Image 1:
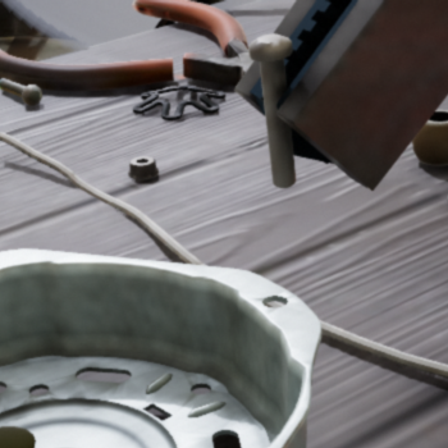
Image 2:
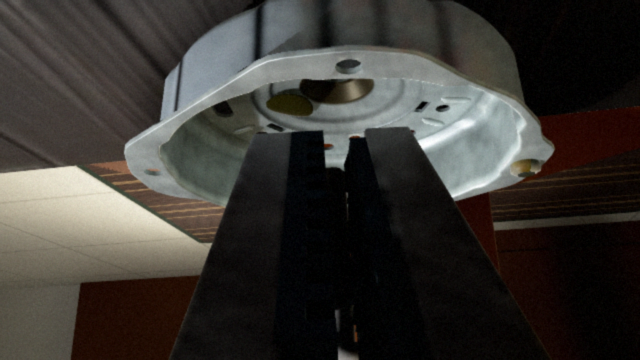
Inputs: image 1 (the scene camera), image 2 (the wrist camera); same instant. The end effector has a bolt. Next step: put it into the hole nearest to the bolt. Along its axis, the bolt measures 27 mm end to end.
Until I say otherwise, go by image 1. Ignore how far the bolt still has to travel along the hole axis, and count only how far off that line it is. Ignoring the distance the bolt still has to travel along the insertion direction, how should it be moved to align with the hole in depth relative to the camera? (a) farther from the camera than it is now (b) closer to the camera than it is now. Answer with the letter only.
b

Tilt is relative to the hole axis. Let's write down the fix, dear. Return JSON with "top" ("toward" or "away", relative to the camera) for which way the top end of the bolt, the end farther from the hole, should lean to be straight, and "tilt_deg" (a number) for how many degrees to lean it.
{"top": "away", "tilt_deg": 4}

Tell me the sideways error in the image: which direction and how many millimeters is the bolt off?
Right, 2.3 mm

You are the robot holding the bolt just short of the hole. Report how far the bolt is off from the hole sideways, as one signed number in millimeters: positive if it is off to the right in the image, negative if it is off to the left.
+2.3 mm

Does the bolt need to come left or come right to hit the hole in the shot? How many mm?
Left, 2.3 mm

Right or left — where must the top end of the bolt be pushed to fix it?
It must be pushed to the right.

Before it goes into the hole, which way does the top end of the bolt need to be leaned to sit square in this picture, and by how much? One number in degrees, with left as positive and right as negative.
-4°
